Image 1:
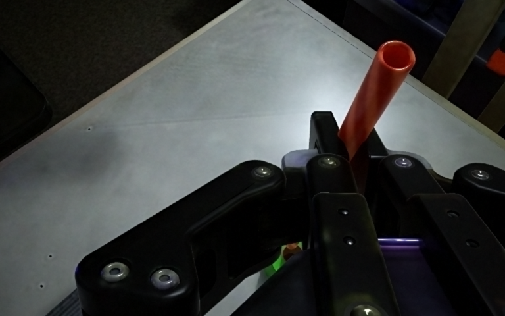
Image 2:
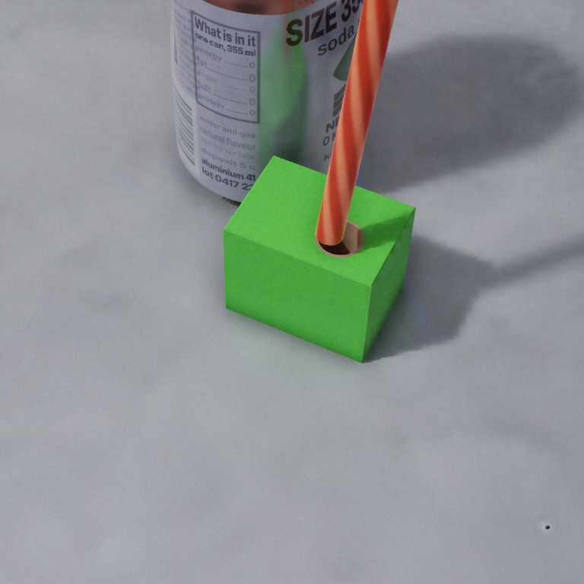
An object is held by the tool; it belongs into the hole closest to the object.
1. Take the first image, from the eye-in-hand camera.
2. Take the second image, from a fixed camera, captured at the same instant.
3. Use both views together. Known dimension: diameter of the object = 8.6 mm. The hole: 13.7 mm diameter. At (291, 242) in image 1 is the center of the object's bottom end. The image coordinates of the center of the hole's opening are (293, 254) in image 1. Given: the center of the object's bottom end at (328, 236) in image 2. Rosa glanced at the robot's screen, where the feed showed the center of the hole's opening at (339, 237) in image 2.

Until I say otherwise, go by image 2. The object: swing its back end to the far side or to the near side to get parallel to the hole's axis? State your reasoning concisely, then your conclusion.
If it were straight, the object would be seen about 40° from end-on
It's seen about 48° from end-on
Its back end leans 48 - 40 = 8° to the far side, so its lower end points to the near side
Answer: Near side
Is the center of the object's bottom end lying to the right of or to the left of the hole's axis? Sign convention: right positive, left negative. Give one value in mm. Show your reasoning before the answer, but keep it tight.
Lower end at (328, 236), hole at (339, 237)
Gap along the axis ≈ 6.2 mm
Pushed straight in, it lands at (327, 249)
Its miss has a component of 10.9 px left
Scale that way ≈ 3.23 px/mm
Offset = 10.9 / 3.23 = 3.4 mm
Answer: -3.4
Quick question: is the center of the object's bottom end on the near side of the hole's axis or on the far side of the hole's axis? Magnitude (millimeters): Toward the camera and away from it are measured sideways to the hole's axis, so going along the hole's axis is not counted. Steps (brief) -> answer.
Image 2: lower end at (328, 236), hole at (339, 237)
Image 1: lower end at (291, 242), hole at (293, 254)
Let g be the gap along the axis, d the offset away from image 2's camera, and s the offset to the right in image 2
s ≈ -3.4 mm
In image 2 it looks 0.2 mm out along the axis: 0.64 g + 0.77 d + 0.01 s = 0.2
In image 1 it looks -2.8 mm across the axis (right is positive): 0.89 d - 0.45 s = -2.8
Solving: g = 6.2 mm, d = -4.9 mm
Answer: Near side, 4.9 mm
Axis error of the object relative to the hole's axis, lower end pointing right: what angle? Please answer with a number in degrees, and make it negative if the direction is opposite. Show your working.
Lower end at (328, 236)
50 mm back along its center line: (358, 104)
If it were straight, that would be at (337, 118)
The difference has a component of 19.0 px right
At about 3.66 px/mm, that's 19.0 / 3.66 = 5.2 mm
Its back end leans asin(5.2 / 50) = 6° that way, so its lower end points left
Answer: -6
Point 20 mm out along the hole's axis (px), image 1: (295, 243)
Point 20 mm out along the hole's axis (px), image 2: (343, 194)
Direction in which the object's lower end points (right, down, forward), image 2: [-0.14, 0.69, 0.71]
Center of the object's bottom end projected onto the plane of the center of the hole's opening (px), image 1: (290, 246)
